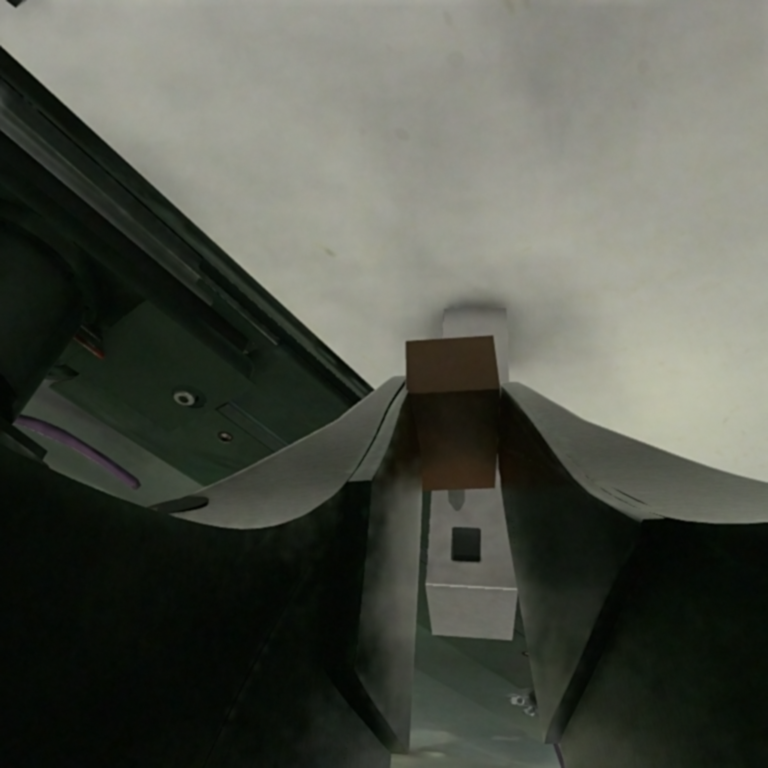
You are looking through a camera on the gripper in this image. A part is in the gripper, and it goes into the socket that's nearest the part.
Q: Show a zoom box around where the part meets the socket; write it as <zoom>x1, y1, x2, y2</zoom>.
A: <zoom>350, 370, 600, 620</zoom>
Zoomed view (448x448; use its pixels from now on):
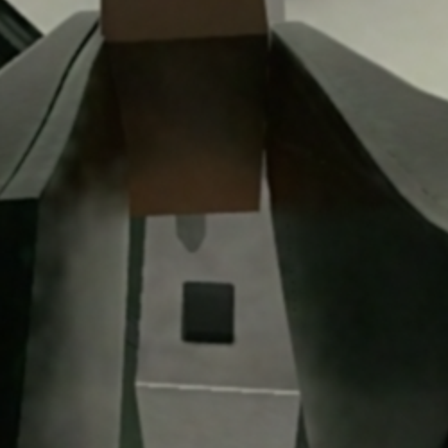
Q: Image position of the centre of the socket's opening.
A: [207, 312]
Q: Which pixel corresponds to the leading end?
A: [191, 241]
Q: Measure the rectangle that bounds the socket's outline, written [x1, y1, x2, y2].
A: [180, 280, 234, 345]
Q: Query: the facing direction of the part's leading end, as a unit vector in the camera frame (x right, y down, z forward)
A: [0.11, 0.64, 0.76]
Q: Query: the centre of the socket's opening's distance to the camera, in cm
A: 18.5 cm
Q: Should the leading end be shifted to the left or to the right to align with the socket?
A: Right
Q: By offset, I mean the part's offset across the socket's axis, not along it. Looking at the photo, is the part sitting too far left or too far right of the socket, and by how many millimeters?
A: Too far left, 2.1 mm
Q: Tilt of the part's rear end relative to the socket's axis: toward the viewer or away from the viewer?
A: Toward
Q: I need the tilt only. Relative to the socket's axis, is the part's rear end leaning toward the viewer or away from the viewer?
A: Toward
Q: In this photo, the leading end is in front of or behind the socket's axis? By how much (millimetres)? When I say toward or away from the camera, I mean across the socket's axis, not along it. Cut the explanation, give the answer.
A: In front, 5.8 mm
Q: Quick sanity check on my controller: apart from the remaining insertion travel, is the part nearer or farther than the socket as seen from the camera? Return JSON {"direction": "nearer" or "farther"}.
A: {"direction": "nearer"}
